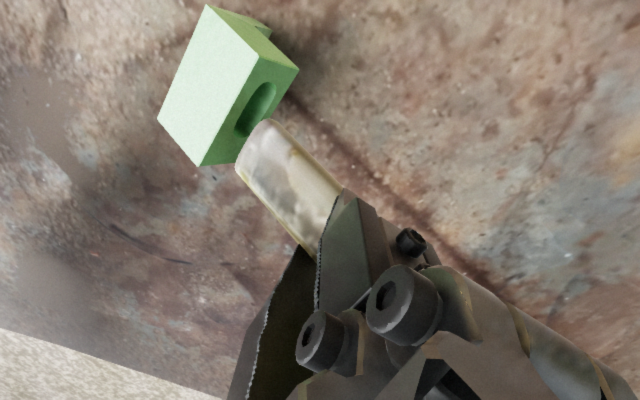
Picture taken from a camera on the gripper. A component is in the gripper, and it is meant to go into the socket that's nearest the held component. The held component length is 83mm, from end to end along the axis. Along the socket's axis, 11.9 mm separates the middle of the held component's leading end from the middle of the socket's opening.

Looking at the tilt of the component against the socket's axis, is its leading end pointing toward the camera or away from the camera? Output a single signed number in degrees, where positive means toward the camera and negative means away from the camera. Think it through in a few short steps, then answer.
If it were straight, the component would be seen about 62° from end-on
It's seen about 55° from end-on
Its rear end leans 62 - 55 = 7° toward the camera, so its leading end points away from the camera
=> -7
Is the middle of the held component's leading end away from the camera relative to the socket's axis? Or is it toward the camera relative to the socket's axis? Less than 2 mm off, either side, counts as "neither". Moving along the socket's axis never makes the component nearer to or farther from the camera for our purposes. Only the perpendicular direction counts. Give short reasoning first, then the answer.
Leading end at [254, 145], socket at [254, 111]
Gap along the axis ≈ 11.9 mm
Pushed straight in, it lands at [233, 123]
Its miss has a component of 5.6 px toward the camera
Scale that way ≈ 1.53 px/mm
Offset = 5.6 / 1.53 = 3.7 mm
=> toward
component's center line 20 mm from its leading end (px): [288, 182]
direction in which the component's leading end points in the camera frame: [-0.65, -0.67, 0.35]
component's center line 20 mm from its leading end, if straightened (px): [290, 184]
